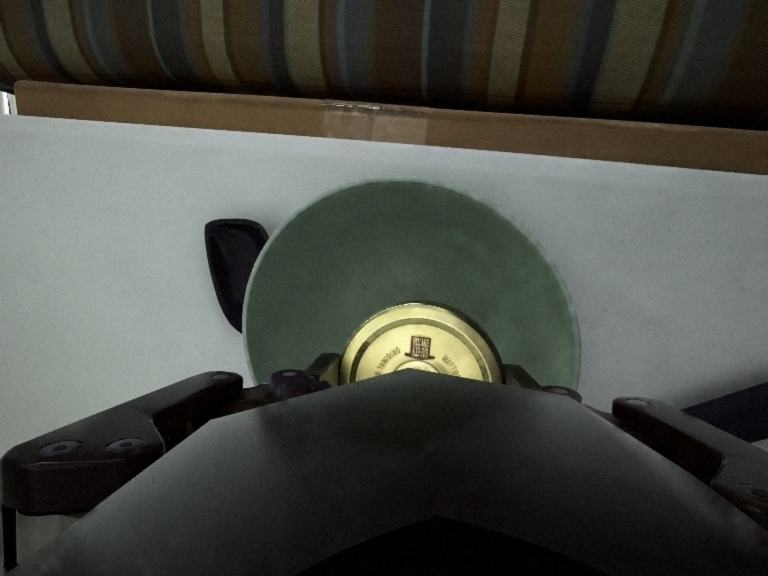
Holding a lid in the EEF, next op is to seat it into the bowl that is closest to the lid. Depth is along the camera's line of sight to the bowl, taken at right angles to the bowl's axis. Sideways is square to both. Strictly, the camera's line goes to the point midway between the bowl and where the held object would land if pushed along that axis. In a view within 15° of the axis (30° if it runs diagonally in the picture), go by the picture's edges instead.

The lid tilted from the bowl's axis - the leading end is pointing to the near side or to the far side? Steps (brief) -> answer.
If it were straight, the lid would be seen about 28° from end-on
It's seen about 17° from end-on
Its tail end leans 28 - 17 = 11° to the near side, so its leading end points to the far side
Final answer: Far side
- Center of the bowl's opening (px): (393, 354)
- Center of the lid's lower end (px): (420, 381)
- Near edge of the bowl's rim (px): (467, 197)
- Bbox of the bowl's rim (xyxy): [246, 181, 573, 498]
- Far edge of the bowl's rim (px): (336, 475)
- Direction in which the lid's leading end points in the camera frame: [0.20, -0.05, 0.98]
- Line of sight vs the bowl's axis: 26°
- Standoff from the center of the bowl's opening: 8.9 mm
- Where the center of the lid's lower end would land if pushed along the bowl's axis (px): (423, 372)
